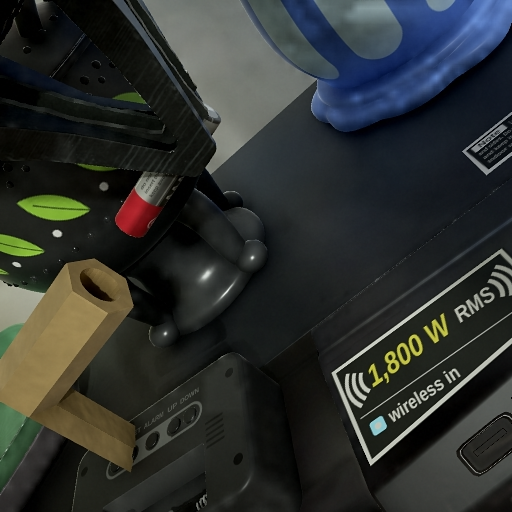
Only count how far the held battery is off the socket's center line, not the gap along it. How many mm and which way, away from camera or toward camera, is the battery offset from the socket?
8.0 mm away from the camera.

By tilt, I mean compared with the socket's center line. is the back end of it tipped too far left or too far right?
left

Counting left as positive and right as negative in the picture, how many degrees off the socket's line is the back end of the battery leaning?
2°
